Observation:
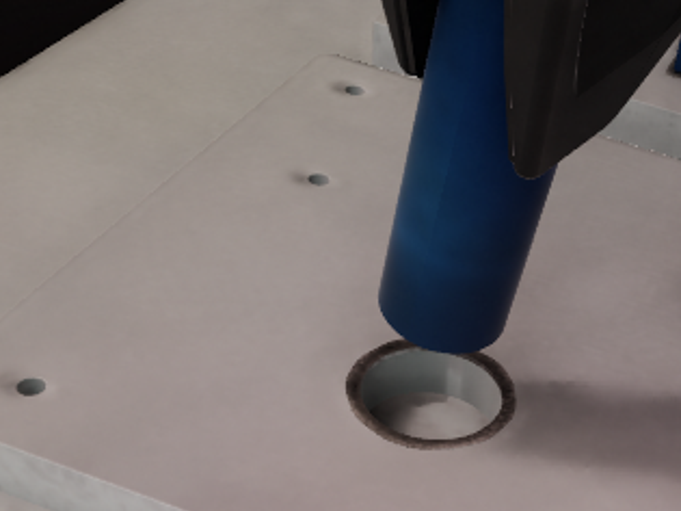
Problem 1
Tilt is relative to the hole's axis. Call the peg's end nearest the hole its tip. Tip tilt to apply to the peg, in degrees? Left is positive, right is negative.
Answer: -7°
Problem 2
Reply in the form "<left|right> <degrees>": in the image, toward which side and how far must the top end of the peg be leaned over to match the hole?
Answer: left 7
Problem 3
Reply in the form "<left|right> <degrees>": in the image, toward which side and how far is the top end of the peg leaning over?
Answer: right 7
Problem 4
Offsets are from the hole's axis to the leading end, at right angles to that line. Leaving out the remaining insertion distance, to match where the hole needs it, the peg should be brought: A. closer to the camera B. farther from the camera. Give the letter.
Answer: B
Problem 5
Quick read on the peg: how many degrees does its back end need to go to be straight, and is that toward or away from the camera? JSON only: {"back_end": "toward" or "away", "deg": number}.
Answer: {"back_end": "away", "deg": 7}
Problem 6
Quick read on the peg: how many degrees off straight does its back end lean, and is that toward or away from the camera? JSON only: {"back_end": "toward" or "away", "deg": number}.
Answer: {"back_end": "toward", "deg": 7}
